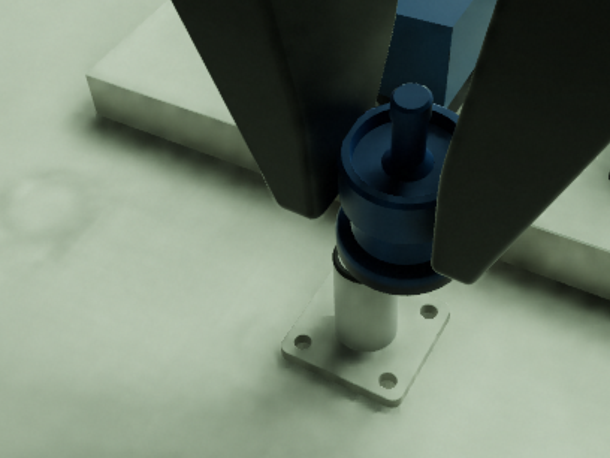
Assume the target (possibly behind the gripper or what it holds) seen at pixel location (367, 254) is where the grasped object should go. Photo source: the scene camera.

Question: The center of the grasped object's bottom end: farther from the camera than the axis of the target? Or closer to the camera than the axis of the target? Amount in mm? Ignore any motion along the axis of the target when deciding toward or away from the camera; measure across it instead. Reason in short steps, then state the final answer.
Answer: Bottom at (403, 240), target at (367, 254)
Gap along the axis ≈ 8.6 mm
Pushed straight on, it lands at (399, 289)
Its miss has a component of 34.0 px closer to the camera
Scale that way ≈ 6.53 px/mm
Offset = 34.0 / 6.53 = 5.2 mm
=> Closer, 5.2 mm
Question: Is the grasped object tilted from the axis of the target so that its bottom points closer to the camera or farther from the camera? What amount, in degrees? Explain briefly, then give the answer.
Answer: Bottom at (403, 240)
20 mm back along its center line: (410, 113)
If it were straight, that would be at (413, 91)
The difference has a component of 19.8 px closer to the camera
At about 7.2 px/mm, that's 19.8 / 7.2 = 2.8 mm
Its back end leans asin(2.8 / 20) = 8° that way, so its bottom points farther from the camera
=> Farther, 8 degrees
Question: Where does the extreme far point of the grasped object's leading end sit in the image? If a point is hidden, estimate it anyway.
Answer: (404, 187)
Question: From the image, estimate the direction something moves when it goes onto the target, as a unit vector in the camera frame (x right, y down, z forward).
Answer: [0.11, 0.65, 0.75]
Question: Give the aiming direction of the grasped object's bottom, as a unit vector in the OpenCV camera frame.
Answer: [0.14, 0.55, 0.83]
